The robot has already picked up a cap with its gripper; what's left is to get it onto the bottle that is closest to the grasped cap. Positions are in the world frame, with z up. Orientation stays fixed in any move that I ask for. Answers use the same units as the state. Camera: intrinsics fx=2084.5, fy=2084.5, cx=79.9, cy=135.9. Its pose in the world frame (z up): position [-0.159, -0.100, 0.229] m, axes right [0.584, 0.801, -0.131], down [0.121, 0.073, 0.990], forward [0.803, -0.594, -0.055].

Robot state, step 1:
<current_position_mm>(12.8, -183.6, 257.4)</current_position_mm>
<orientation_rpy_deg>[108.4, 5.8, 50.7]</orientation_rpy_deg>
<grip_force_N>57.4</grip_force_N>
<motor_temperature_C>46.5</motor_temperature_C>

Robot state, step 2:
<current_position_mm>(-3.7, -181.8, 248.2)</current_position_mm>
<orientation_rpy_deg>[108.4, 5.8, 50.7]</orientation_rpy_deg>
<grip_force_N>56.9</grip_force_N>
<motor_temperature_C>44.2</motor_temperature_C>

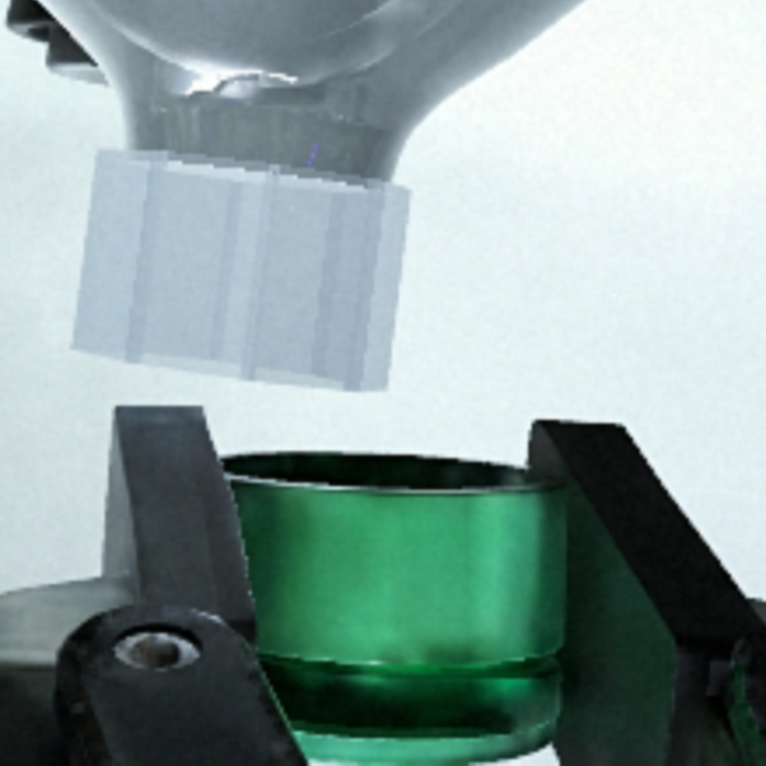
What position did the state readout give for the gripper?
(-3.7, -181.8, 248.2)
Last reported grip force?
56.9 N
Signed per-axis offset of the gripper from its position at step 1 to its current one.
(-16.5, 1.8, -9.2)
